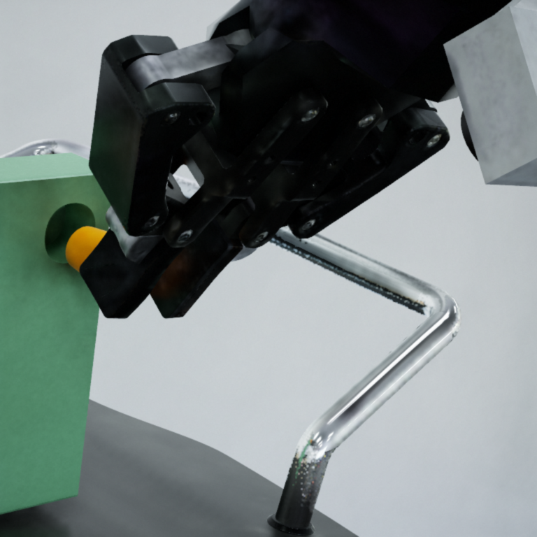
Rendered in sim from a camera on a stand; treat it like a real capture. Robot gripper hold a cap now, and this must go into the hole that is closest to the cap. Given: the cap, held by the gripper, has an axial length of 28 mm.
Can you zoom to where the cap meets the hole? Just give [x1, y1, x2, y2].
[0, 190, 160, 350]
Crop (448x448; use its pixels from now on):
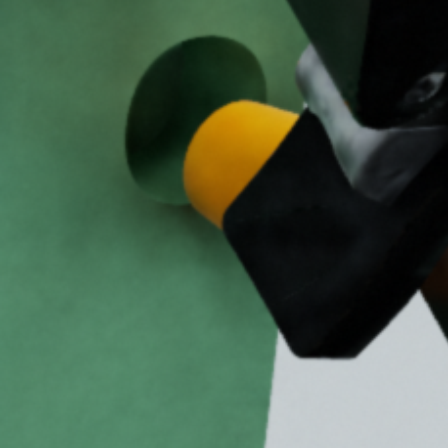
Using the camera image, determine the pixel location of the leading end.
(230, 159)
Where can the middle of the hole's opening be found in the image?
(196, 120)
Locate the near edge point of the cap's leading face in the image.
(188, 138)
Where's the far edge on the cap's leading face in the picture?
(272, 179)
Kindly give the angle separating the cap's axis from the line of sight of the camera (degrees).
44°
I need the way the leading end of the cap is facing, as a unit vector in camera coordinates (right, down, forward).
[-0.69, -0.32, 0.65]
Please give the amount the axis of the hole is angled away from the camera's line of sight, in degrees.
42°
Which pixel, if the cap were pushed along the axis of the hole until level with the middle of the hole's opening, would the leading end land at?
(219, 153)
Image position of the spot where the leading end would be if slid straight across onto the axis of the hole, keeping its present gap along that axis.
(208, 125)
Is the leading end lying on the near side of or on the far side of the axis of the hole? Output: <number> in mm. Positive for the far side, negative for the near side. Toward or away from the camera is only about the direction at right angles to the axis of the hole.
5.5
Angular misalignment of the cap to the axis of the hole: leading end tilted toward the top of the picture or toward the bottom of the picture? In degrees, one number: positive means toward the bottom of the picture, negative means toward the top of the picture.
-1
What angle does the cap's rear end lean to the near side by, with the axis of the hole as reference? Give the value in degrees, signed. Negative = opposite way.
-1
